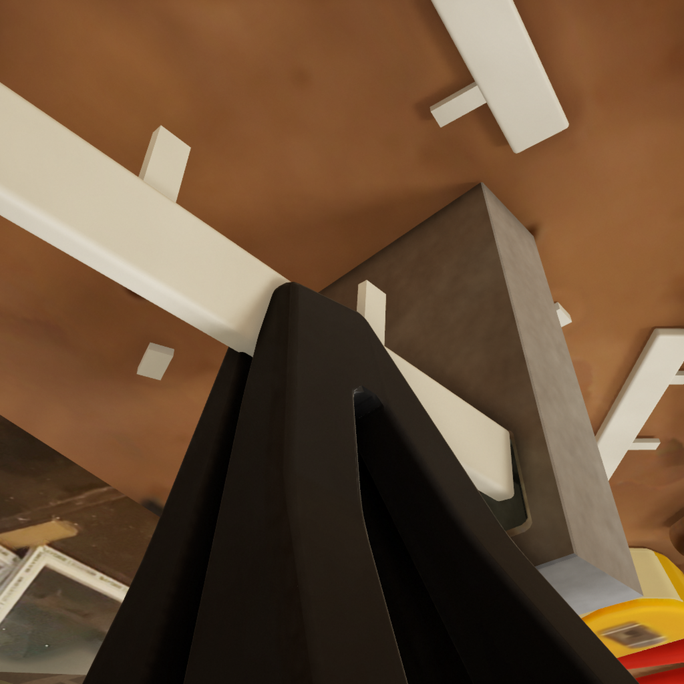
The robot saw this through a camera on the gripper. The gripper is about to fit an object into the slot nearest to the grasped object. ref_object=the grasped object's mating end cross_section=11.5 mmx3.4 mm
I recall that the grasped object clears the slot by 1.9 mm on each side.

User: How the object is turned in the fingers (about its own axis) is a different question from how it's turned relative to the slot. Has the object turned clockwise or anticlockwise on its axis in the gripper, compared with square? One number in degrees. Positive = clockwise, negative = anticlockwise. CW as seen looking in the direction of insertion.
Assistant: 7
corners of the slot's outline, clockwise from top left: (473, 451), (510, 434), (529, 522), (488, 537)
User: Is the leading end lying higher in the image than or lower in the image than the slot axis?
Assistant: higher
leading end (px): (504, 466)
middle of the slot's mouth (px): (499, 484)
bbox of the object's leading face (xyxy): [492, 430, 516, 503]
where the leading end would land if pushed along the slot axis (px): (507, 468)
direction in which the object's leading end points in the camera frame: [0.68, 0.45, 0.57]
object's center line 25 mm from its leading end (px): (403, 402)
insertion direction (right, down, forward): [0.67, 0.47, 0.57]
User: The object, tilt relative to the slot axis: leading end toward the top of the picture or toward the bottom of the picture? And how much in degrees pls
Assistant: 1° up
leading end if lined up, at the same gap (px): (496, 482)
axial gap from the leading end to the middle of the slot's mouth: 1 mm
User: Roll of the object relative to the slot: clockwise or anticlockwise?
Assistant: clockwise
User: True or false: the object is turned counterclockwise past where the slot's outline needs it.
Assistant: False
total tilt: 1°
